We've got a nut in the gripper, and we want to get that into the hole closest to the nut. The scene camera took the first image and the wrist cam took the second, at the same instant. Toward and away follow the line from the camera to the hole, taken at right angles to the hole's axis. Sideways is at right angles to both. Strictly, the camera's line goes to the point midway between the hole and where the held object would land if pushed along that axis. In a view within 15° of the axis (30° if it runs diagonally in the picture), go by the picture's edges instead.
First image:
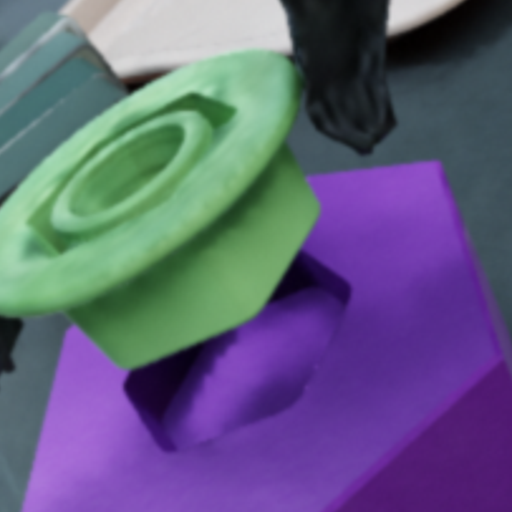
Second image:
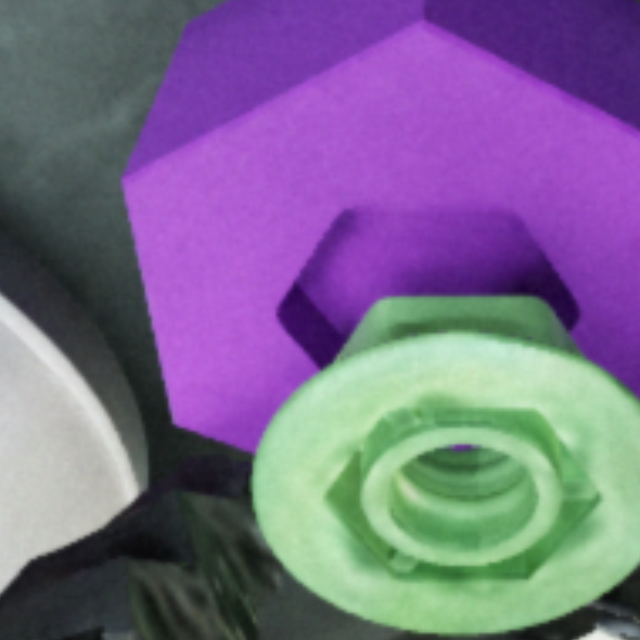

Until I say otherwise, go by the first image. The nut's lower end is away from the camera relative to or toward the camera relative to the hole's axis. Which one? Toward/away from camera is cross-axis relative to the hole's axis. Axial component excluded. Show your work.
The first image: leading end at (202, 270), hole at (230, 339)
The second image: leading end at (460, 397), hole at (428, 314)
Let g be the gap along the axis, d the offset away from the first image's camera, and s the offset to the right in the first image
s ≈ 2.3 mm
In the first image it looks 7.1 mm out along the axis: 0.81 g + 0.58 d - 0.01 s = 7.1
In the second image it looks 7.4 mm out along the axis: 0.67 g - 0.66 d - 0.36 s = 7.4
Solving: g = 10.3 mm, d = -2.0 mm
Answer: Toward

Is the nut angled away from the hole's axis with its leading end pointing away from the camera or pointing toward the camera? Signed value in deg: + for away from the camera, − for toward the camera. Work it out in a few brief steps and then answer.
Leading end at (202, 270)
10 mm back along its center line: (141, 189)
If it were straight, that would be at (140, 193)
The difference has a component of 2.3 px away from the camera
At about 4.58 px/mm, that's 2.3 / 4.58 = 0.5 mm
Its tail end leans asin(0.5 / 10) = 3° that way, so its leading end points toward the camera
Answer: -3

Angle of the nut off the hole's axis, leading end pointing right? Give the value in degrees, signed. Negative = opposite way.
-2

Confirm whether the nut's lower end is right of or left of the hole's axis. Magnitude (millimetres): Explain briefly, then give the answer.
Leading end at (202, 270), hole at (230, 339)
Gap along the axis ≈ 10.3 mm
Pushed straight in, it lands at (254, 334)
Its miss has a component of 20.9 px right
Scale that way ≈ 8.92 px/mm
Offset = 20.9 / 8.92 = 2.3 mm
Answer: Right, 2.3 mm
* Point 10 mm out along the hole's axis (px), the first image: (179, 278)
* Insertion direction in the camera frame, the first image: [0.45, 0.56, 0.70]
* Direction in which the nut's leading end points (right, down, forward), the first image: [0.44, 0.60, 0.66]
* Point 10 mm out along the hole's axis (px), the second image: (426, 388)
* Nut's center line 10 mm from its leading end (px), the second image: (461, 478)
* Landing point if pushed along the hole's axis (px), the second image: (459, 320)

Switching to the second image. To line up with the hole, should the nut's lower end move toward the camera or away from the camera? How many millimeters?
Toward, 0.8 mm

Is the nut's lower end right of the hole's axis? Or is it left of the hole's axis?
Right

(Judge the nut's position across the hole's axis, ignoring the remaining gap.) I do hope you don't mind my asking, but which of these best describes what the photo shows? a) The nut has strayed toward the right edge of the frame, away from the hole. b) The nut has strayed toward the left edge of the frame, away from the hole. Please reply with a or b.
a
